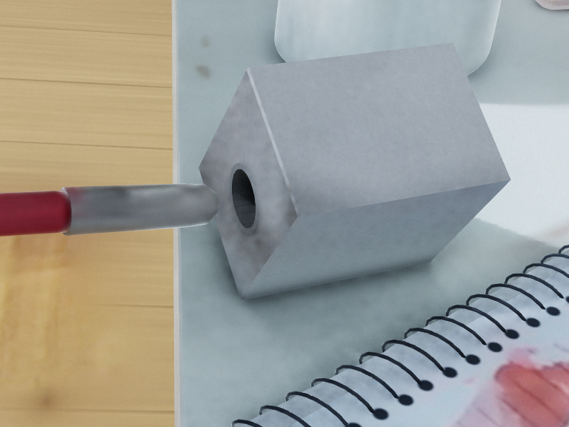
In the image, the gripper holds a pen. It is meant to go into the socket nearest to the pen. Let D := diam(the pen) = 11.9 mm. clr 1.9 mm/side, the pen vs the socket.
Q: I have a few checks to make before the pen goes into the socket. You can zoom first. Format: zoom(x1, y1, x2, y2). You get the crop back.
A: zoom(50, 110, 270, 330)
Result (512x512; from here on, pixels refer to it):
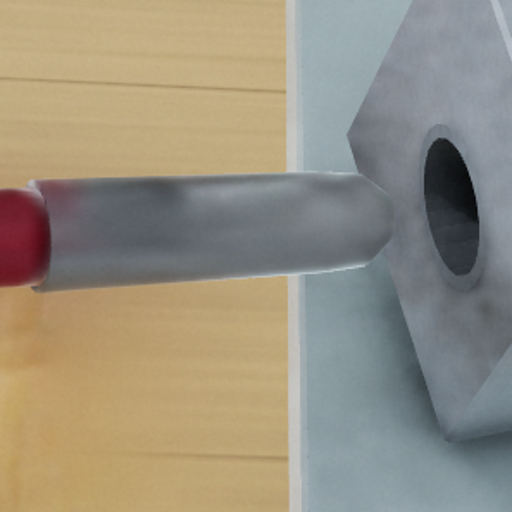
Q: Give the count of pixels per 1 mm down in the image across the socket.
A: 8.9
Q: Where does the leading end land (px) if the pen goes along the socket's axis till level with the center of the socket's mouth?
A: (449, 208)
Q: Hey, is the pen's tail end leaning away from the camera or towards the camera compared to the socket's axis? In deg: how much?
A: towards, 5 degrees
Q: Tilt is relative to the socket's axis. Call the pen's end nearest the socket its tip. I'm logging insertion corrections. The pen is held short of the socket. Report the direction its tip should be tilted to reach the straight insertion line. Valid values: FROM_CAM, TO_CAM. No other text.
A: TO_CAM
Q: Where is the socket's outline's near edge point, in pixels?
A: (476, 203)
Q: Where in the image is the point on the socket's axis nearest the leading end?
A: (391, 217)
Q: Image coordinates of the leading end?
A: (389, 218)
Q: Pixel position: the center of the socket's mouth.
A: (451, 207)
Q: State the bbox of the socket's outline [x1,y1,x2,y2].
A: [423, 137, 479, 276]
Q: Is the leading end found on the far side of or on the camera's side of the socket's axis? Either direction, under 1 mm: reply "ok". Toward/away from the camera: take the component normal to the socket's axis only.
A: ok
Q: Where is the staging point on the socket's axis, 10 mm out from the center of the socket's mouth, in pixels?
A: (368, 221)
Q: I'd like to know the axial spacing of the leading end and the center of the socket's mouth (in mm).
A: 7.2 mm
